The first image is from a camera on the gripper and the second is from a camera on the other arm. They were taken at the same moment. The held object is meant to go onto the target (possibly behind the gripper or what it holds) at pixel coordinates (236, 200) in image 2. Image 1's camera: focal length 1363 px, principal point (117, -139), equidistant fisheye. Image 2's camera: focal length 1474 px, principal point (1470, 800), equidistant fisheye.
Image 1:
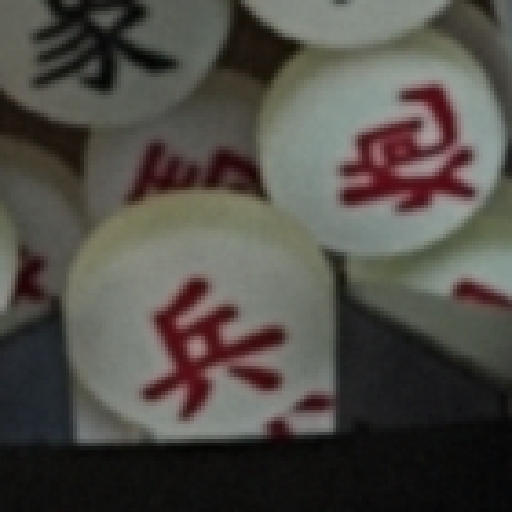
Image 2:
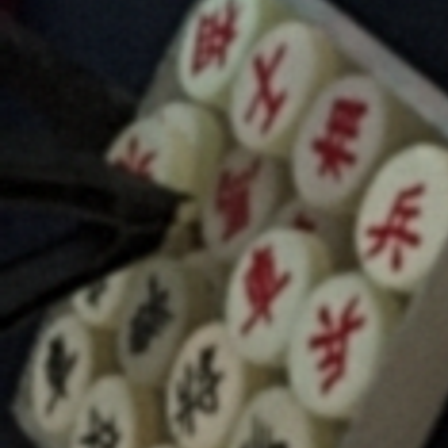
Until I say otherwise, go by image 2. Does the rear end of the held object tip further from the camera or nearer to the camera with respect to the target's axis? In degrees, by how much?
nearer, 1°

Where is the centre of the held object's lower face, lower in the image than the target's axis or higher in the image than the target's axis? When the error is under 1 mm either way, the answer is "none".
lower

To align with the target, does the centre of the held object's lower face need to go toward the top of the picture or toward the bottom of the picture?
up

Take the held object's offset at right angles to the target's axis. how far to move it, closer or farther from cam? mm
closer, 1.8 mm

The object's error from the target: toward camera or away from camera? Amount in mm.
Away from camera, 1.8 mm.
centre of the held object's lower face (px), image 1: (201, 288)
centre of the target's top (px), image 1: (197, 197)
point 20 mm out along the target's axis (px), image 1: (199, 304)
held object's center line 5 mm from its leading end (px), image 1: (201, 318)
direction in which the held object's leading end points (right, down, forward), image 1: [0.05, -0.34, 0.94]
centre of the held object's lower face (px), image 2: (159, 191)
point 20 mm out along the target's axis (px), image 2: (169, 182)
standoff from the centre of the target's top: 20.8 mm
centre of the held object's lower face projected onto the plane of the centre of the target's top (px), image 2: (229, 208)
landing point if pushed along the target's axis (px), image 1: (198, 178)

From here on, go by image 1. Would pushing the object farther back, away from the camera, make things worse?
No

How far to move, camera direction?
2.7 mm away from the camera.
